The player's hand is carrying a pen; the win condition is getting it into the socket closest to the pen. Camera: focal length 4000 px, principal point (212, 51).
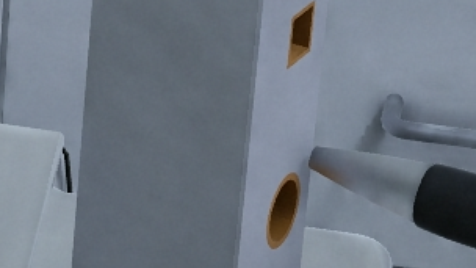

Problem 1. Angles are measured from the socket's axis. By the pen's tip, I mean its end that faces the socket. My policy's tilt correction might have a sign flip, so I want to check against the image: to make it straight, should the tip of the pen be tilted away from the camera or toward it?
The tip should be tilted away from the camera.
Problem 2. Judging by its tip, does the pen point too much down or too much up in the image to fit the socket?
up
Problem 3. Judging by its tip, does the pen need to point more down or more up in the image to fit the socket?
down
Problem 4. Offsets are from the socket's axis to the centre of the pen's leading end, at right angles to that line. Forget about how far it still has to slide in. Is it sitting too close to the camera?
No
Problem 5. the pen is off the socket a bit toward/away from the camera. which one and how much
away, 2 mm
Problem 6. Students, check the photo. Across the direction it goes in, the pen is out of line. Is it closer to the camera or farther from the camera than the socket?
Farther
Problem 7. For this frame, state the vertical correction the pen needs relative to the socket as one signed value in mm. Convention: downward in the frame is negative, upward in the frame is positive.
-9 mm
